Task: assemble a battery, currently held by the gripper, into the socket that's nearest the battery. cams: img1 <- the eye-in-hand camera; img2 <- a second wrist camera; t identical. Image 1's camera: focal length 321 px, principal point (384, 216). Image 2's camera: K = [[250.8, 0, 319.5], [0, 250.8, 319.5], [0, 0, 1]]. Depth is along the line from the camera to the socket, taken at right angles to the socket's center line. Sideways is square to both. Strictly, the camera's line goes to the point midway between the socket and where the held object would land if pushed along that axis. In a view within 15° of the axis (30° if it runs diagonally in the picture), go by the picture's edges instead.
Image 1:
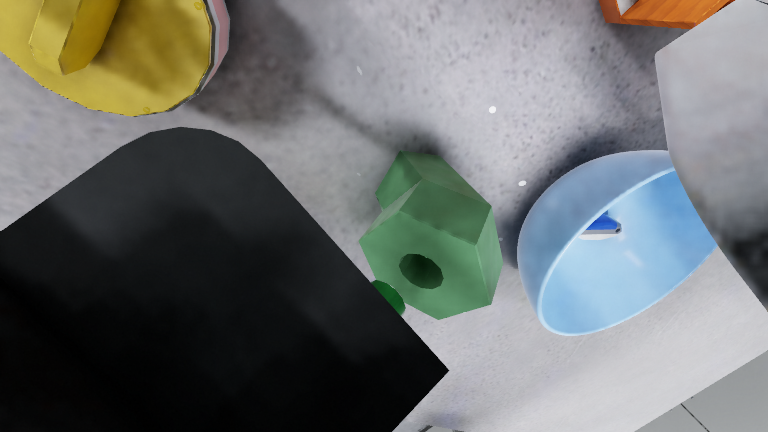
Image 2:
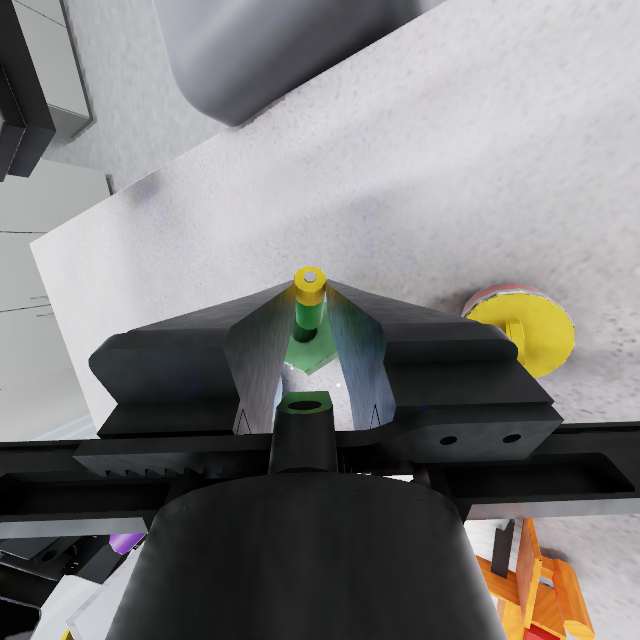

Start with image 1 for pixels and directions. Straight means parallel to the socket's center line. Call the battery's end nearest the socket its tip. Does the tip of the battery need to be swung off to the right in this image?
No.
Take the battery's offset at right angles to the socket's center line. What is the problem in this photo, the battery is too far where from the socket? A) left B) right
A
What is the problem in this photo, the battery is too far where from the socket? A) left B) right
A
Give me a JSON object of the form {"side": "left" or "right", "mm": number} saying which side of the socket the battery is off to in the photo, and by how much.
{"side": "left", "mm": 6}
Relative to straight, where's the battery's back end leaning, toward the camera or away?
It's leaning away from the camera.
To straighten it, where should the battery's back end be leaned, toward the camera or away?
It should be leaned toward the camera.
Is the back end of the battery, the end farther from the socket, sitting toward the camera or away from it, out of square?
Away from it
